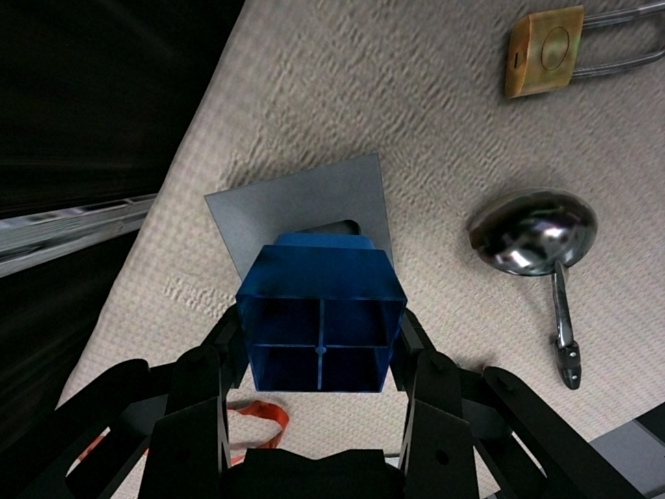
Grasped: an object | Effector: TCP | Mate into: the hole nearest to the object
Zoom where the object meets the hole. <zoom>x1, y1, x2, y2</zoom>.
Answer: <zoom>240, 170, 460, 390</zoom>
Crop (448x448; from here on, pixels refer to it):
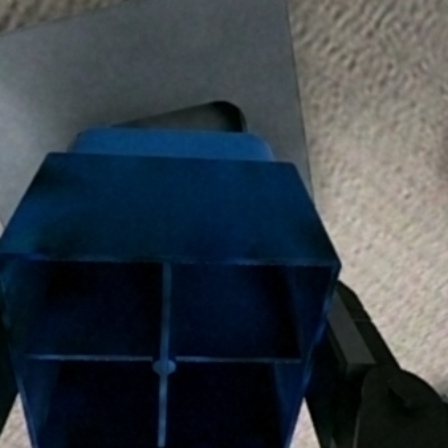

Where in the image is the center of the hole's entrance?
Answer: [171, 200]

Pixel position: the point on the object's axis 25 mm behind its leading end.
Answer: [168, 268]

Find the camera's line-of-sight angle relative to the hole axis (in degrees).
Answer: 27

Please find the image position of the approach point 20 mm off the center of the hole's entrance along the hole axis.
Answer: [171, 230]

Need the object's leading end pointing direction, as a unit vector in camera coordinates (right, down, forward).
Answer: [-0.01, -0.48, 0.88]

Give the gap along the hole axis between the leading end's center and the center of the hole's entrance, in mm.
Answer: 10.0

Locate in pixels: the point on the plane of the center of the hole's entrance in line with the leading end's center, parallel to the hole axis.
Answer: [170, 201]

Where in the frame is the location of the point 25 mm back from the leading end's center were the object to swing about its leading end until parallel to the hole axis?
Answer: [169, 259]

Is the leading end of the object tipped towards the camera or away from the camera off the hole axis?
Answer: Towards

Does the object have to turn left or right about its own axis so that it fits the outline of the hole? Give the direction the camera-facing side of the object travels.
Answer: Left

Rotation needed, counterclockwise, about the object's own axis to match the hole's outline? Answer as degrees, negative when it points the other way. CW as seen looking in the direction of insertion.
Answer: 16

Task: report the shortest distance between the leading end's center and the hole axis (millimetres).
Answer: 0.3
